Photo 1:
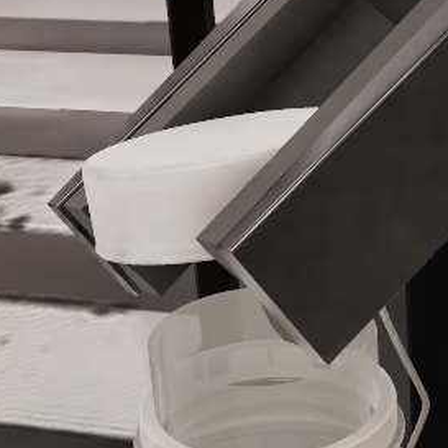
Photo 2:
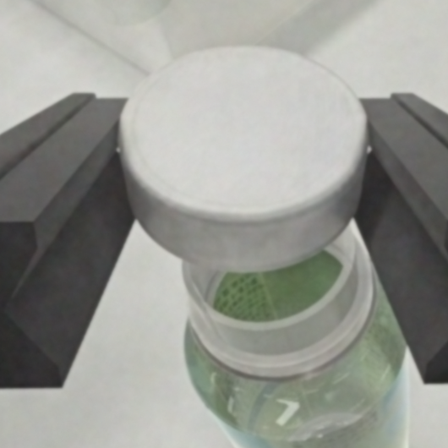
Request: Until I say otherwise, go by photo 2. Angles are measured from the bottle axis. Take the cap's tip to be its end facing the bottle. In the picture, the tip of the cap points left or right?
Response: left
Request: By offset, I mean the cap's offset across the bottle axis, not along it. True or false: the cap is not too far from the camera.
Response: False
